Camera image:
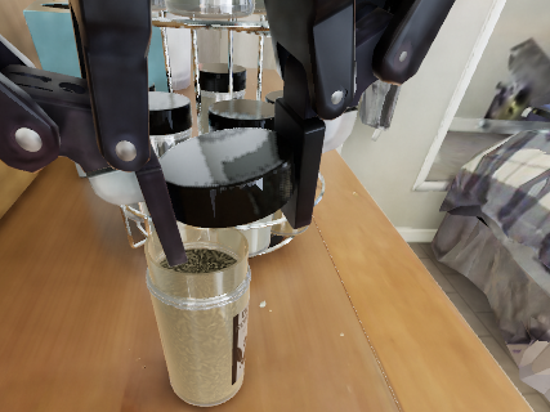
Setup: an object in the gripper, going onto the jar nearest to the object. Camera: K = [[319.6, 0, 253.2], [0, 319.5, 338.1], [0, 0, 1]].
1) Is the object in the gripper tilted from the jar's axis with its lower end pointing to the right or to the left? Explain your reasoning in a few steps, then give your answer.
Lower end at (230, 192)
10 mm back along its center line: (224, 162)
If it were straight, that would be at (230, 161)
The difference has a component of 5.7 px to the left
At about 3.09 px/mm, that's 5.7 / 3.09 = 1.8 mm
Its rear end leans asin(1.8 / 10) = 10° that way, so its lower end points to the right
=> right

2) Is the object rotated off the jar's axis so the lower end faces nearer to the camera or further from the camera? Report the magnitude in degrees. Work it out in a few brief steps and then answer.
If it were straight, the object would be seen about 66° from end-on
It's seen about 64° from end-on
Its rear end leans 66 - 64 = 2° nearer to the camera, so its lower end points further from the camera
=> 2° further

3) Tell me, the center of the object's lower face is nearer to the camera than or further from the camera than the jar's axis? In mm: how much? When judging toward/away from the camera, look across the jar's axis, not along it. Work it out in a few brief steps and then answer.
Lower end at (230, 192), jar at (197, 244)
Gap along the axis ≈ 19.3 mm
Pushed straight on, it lands at (229, 241)
Its miss has a component of 2.5 px further from the camera
Scale that way ≈ 1.42 px/mm
Offset = 2.5 / 1.42 = 1.8 mm
=> 1.8 mm further
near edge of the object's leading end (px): (234, 227)
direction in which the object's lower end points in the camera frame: [0.12, 0.63, 0.77]
